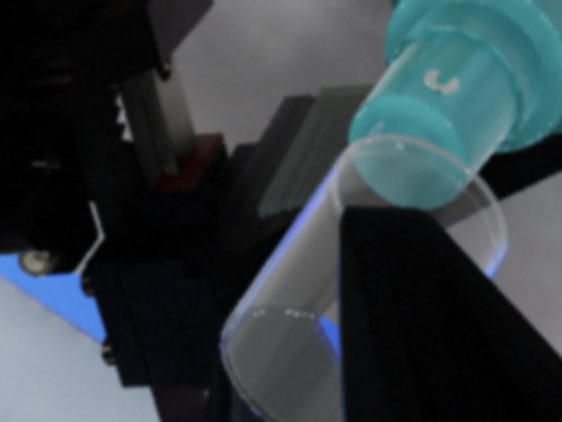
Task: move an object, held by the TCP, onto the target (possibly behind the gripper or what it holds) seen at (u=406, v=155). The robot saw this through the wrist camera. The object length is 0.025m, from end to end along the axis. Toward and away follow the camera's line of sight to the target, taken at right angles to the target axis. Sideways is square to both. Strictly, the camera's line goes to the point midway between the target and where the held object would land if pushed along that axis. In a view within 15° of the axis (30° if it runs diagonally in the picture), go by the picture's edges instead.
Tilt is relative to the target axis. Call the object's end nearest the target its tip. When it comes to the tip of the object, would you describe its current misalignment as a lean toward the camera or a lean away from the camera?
Toward
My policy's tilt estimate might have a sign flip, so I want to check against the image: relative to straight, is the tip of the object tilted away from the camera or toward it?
The tip is tilted toward the camera.
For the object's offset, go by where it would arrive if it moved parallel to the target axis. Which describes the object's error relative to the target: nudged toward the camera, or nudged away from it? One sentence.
It's nudged away from the camera.
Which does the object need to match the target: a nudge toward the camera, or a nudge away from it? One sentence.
It needs a nudge toward the camera.
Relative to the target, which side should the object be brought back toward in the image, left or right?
Left
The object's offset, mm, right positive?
5 mm
